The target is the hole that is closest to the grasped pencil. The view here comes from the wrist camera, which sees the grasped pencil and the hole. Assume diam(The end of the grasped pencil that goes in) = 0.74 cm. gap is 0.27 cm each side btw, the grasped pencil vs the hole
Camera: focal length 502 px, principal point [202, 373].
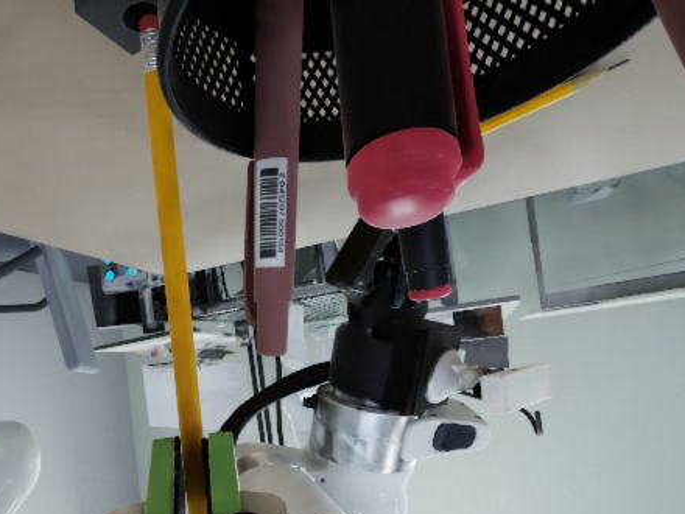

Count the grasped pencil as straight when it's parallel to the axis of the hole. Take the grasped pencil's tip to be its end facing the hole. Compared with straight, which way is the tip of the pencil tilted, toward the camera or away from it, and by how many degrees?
Toward the camera, 4°

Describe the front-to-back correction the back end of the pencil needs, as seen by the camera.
Leaning toward the camera

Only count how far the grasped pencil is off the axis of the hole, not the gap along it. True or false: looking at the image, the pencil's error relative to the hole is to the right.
True
